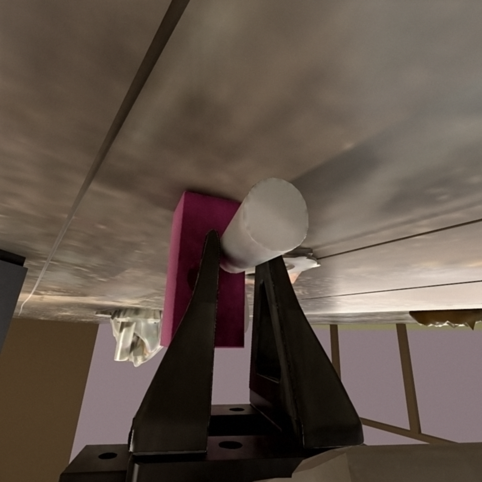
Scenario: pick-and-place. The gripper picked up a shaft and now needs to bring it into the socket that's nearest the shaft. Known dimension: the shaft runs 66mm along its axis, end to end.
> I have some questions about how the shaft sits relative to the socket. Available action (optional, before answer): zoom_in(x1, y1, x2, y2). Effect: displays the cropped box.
zoom_in(190, 150, 380, 340)
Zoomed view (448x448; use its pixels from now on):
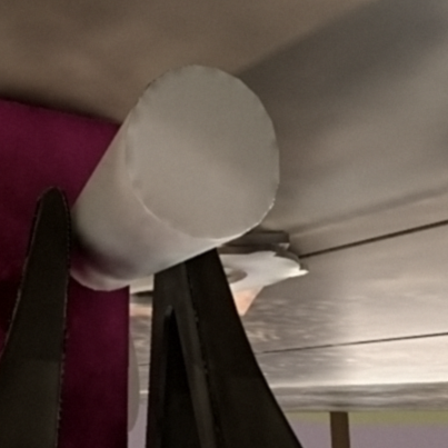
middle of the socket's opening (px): [38, 300]
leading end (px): [102, 244]
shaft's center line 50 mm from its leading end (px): [176, 185]
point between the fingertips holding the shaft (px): [117, 204]
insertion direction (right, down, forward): [-0.39, 0.29, 0.87]
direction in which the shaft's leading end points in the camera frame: [-0.23, 0.20, 0.95]
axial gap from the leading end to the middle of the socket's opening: 17.7 mm
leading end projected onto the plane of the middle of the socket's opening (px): [74, 263]
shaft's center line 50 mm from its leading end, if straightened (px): [232, 155]
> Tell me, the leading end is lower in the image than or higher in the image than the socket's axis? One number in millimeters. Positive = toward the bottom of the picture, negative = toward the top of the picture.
-9.3
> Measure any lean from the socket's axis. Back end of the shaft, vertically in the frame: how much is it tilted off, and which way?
6°, down
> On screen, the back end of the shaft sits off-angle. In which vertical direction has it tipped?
Down
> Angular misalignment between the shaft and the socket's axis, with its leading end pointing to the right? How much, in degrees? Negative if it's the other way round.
10
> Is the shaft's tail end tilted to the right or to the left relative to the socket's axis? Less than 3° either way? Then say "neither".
left
